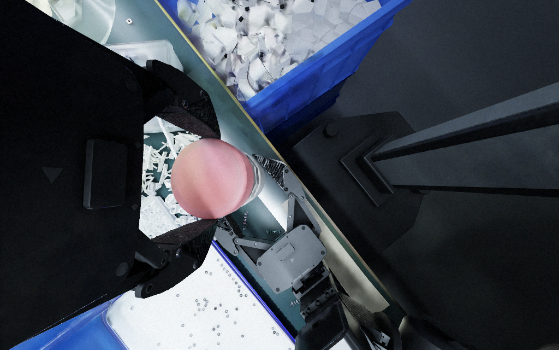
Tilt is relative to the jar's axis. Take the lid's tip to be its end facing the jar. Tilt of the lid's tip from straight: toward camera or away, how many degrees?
Toward, 8.1°
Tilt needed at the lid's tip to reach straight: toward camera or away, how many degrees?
Away, 8.1°
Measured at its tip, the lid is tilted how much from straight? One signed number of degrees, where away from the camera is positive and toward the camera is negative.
-8.1°
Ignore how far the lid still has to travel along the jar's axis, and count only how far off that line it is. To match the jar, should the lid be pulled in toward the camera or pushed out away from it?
Pulled in
